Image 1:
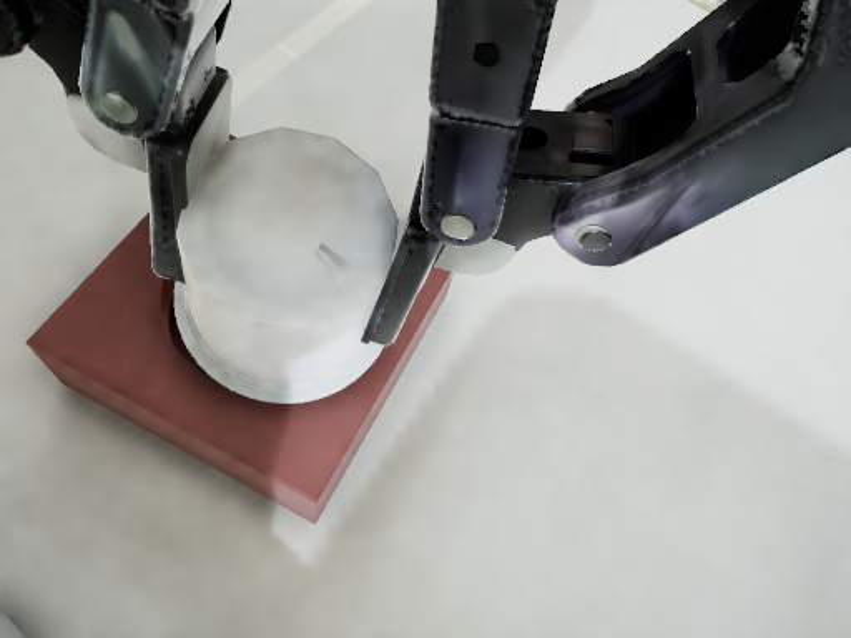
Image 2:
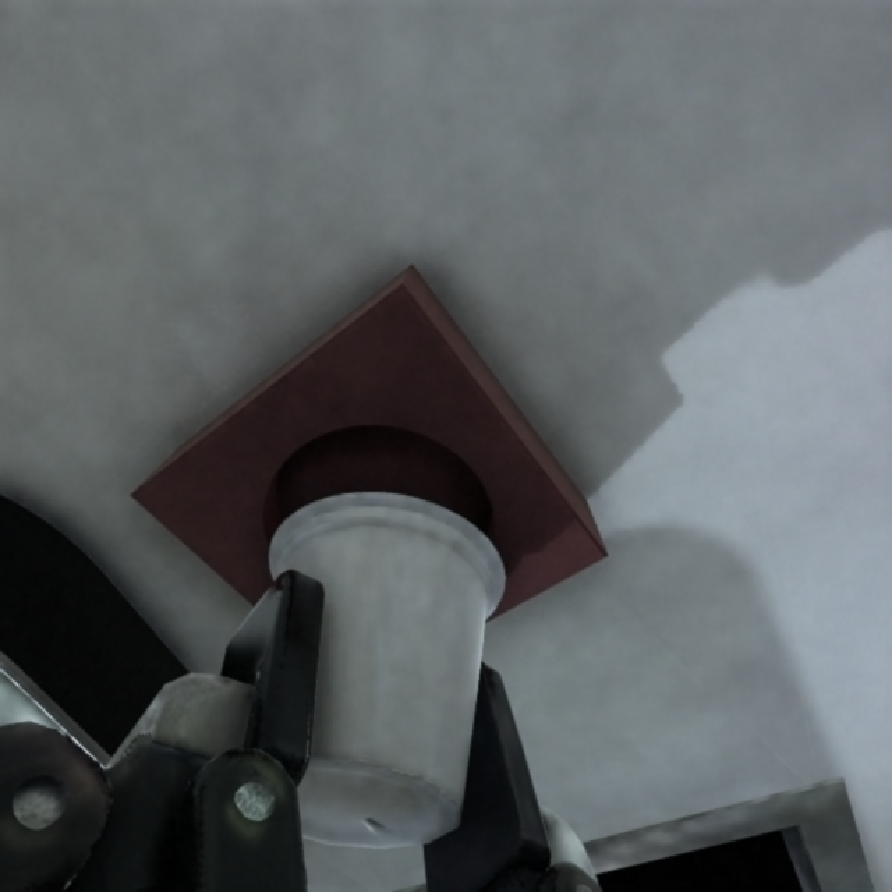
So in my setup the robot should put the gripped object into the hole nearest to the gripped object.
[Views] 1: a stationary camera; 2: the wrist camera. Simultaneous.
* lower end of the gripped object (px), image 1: (288, 296)
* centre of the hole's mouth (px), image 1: (270, 292)
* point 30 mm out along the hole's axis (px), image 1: (263, 220)
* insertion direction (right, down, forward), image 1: [-0.15, 0.46, 0.87]
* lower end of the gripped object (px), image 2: (387, 572)
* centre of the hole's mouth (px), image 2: (379, 531)
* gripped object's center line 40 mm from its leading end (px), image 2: (352, 768)
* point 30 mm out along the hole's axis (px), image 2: (357, 627)
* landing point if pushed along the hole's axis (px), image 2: (390, 554)
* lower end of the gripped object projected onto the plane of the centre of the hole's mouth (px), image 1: (289, 310)
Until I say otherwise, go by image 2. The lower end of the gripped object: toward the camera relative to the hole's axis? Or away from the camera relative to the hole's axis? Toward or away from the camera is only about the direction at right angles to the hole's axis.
away
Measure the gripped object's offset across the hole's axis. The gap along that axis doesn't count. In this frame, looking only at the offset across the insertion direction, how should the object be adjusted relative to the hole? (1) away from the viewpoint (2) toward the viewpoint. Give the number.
2
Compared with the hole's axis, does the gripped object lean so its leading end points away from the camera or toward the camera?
toward
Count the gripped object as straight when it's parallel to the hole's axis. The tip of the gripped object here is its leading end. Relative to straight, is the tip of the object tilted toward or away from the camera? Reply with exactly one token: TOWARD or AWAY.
TOWARD
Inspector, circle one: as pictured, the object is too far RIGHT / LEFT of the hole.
Right
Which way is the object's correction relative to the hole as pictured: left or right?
Left
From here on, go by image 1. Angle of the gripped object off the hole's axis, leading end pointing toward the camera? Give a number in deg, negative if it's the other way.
-14
